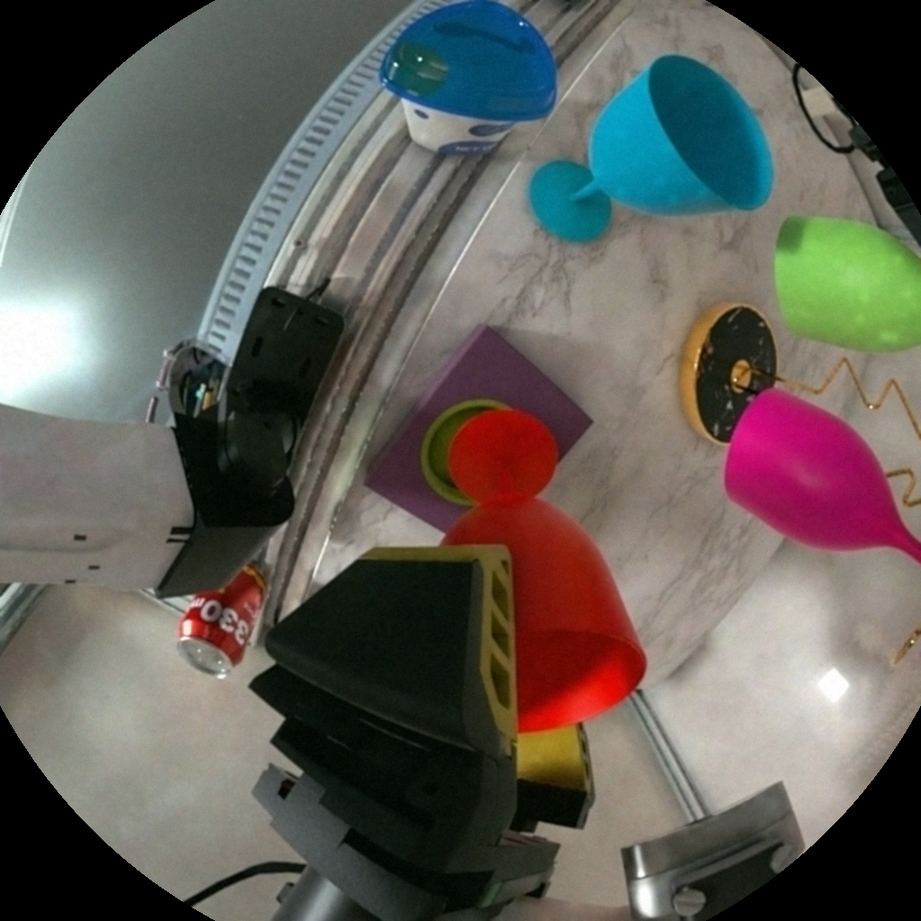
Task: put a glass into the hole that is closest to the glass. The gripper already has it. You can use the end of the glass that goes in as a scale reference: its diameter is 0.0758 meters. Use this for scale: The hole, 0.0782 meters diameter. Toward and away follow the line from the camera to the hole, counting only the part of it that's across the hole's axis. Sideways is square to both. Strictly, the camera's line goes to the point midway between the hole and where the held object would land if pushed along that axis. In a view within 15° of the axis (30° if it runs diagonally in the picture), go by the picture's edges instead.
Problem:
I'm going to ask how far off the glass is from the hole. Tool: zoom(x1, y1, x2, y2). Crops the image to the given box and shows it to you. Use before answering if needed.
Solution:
zoom(250, 220, 810, 780)
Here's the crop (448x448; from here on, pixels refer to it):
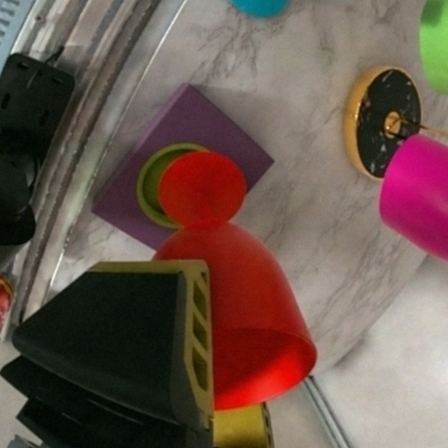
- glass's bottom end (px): [202, 192]
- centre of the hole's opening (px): [182, 188]
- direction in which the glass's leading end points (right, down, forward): [0.05, -0.47, 0.88]
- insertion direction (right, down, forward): [-0.15, -0.39, 0.91]
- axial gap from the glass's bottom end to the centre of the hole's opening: 27.4 mm
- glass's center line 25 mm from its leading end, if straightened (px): [210, 205]
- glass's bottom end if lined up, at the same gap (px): [188, 200]
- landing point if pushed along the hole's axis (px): [195, 181]
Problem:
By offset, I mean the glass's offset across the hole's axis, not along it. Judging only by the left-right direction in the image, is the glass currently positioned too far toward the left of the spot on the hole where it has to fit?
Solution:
No
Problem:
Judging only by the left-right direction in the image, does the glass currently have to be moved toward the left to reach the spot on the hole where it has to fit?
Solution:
Yes
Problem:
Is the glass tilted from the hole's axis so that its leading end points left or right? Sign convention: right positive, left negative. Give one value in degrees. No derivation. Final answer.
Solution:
12.1
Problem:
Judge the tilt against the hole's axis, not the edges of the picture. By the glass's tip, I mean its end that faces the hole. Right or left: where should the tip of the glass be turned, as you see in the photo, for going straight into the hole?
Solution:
left
